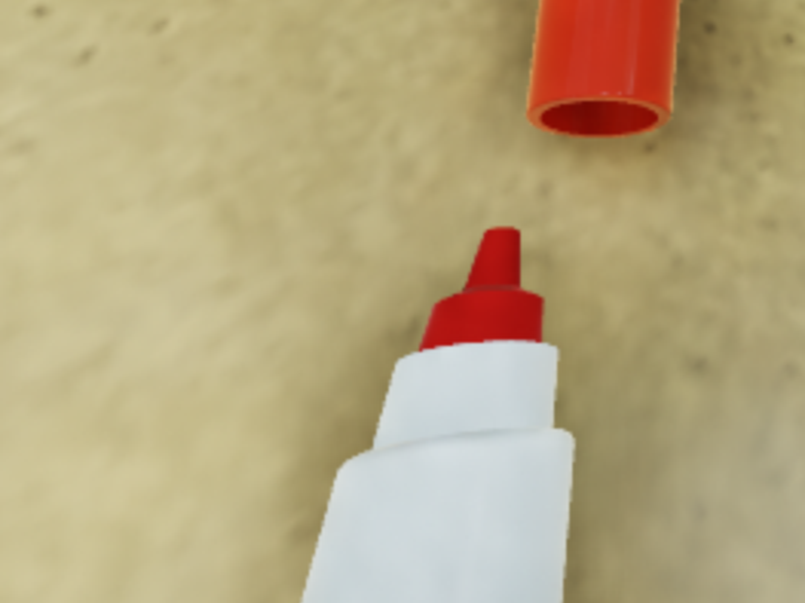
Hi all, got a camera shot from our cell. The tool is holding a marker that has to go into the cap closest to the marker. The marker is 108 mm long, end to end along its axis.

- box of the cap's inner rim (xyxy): [539, 100, 658, 135]
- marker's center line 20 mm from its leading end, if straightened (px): (455, 516)
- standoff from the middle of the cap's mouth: 13 mm
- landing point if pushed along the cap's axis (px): (524, 99)
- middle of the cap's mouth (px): (600, 119)
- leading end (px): (502, 232)

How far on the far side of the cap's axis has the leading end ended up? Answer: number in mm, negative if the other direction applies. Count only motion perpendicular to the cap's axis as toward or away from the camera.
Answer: -6

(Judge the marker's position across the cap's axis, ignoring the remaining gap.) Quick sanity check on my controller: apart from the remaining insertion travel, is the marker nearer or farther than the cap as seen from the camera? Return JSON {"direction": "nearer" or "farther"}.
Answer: {"direction": "nearer"}

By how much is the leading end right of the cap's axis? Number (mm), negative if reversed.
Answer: -8

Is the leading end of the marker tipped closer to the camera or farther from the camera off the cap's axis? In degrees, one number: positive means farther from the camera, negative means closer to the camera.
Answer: 9

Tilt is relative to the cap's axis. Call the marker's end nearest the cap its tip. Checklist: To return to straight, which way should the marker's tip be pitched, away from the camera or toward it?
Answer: The tip should be pitched 9° toward the camera.
